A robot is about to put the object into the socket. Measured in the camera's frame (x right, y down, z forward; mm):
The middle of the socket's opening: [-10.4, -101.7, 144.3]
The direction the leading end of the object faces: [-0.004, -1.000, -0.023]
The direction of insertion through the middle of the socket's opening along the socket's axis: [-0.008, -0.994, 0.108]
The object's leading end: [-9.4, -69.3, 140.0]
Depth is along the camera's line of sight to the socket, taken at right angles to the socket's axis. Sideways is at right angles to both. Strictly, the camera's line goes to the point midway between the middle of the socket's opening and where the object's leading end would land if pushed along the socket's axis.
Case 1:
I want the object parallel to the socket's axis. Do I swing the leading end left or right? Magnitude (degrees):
0°
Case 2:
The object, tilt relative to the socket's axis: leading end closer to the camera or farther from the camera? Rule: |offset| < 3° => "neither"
closer
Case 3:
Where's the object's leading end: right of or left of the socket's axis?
right
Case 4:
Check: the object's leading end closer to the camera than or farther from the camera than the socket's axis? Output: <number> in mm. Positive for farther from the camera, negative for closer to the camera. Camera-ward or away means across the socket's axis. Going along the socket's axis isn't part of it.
-1
